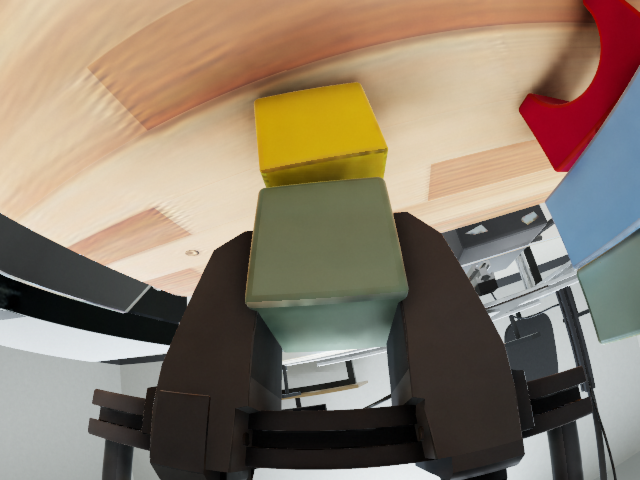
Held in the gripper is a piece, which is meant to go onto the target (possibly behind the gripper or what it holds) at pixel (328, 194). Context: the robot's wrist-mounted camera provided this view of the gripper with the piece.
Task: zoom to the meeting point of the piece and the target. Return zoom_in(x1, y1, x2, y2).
zoom_in(160, 70, 430, 340)
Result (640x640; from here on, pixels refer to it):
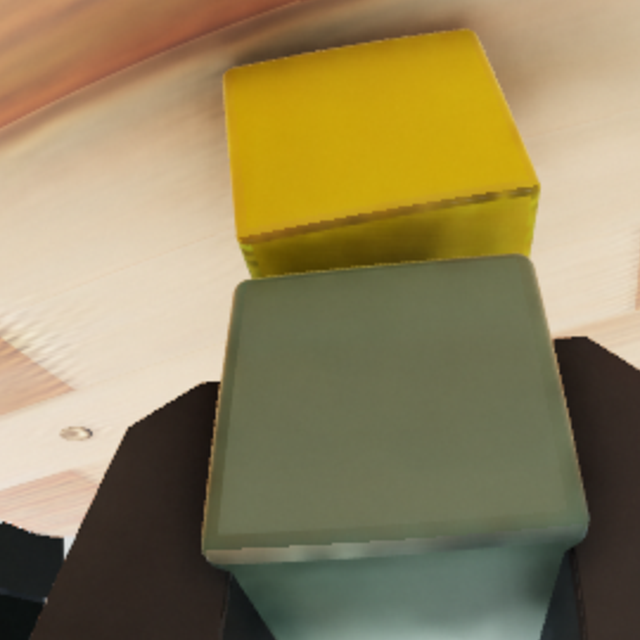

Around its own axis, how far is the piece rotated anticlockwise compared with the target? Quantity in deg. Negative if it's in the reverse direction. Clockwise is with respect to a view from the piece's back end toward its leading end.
2.0

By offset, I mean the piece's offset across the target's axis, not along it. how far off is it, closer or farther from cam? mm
farther, 2 mm

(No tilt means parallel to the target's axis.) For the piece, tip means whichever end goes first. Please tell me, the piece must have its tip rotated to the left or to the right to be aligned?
To the left.

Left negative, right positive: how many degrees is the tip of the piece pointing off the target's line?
7.2°

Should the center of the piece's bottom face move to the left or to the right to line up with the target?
Right

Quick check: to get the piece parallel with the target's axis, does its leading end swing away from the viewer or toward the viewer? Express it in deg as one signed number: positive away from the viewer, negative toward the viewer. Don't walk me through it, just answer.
-12.7

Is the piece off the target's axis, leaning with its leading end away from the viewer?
Yes
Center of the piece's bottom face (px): x=396, y=359
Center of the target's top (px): x=399, y=295
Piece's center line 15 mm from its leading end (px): x=401, y=479
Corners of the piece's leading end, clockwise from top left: x=230, y=274, x=532, y=243, x=524, y=426, x=294, y=446
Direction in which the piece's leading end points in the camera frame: [-0.02, -0.80, 0.60]
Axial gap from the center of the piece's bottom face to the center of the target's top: 6 mm
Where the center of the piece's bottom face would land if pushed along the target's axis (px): x=385, y=310
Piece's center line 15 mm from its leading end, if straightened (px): x=424, y=490
